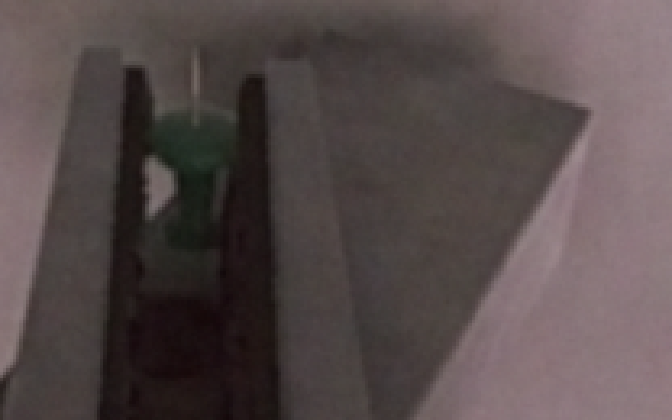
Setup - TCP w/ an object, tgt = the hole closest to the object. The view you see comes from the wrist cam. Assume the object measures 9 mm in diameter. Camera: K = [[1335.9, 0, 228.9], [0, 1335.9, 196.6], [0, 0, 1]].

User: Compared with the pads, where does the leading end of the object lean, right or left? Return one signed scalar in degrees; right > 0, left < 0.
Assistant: 4
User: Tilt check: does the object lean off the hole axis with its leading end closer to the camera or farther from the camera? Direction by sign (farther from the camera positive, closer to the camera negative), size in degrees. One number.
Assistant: -1
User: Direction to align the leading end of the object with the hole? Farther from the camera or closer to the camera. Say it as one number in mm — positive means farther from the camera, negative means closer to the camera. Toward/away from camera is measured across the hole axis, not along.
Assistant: -9
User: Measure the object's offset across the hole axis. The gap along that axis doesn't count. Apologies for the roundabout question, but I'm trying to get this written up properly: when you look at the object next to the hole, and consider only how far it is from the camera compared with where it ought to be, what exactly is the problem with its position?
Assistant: It's too far from the camera
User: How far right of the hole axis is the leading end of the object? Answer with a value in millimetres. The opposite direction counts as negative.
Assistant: 2
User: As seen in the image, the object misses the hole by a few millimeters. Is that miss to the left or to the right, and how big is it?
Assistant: To the right, 2 mm
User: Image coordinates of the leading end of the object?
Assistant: (194, 231)
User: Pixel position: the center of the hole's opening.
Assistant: (172, 332)
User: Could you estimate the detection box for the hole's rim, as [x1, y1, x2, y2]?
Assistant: [118, 295, 226, 372]
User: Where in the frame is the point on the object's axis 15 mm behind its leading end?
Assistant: (194, 107)
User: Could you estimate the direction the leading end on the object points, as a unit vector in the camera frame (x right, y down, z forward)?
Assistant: [-0.02, 0.78, 0.63]
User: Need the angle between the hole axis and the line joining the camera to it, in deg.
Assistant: 44
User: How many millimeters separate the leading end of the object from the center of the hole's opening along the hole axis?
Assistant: 5 mm
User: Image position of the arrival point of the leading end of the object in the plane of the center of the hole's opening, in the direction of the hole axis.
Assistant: (194, 266)
